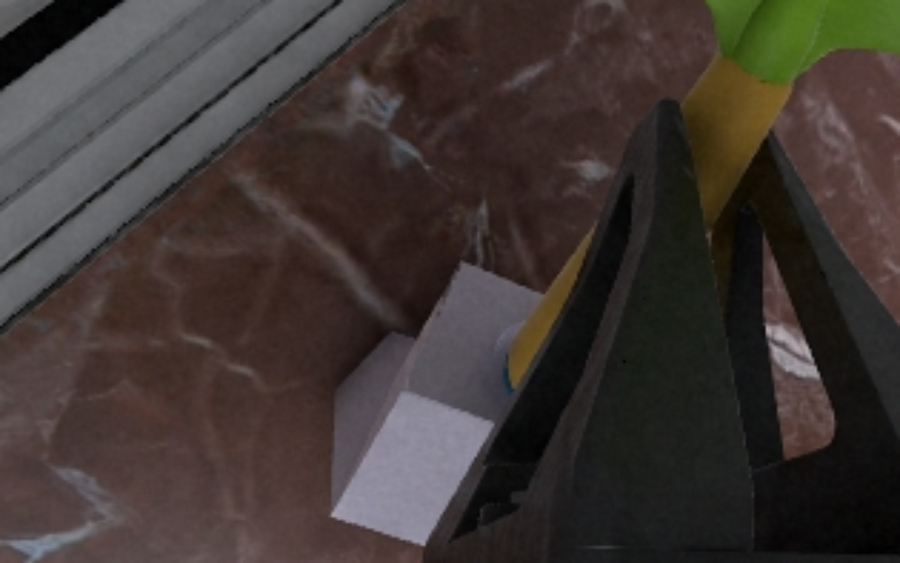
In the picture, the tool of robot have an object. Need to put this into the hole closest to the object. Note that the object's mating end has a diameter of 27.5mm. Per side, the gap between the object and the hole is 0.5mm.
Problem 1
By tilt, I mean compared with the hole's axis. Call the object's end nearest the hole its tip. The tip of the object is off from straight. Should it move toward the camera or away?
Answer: toward

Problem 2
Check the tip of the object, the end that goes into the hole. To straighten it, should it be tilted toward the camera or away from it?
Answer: Toward the camera

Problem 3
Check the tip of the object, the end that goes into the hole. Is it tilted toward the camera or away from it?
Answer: Away from it

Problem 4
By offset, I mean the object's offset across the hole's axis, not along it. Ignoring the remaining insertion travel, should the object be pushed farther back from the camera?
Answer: Yes.

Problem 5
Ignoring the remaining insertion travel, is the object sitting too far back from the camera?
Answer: No.
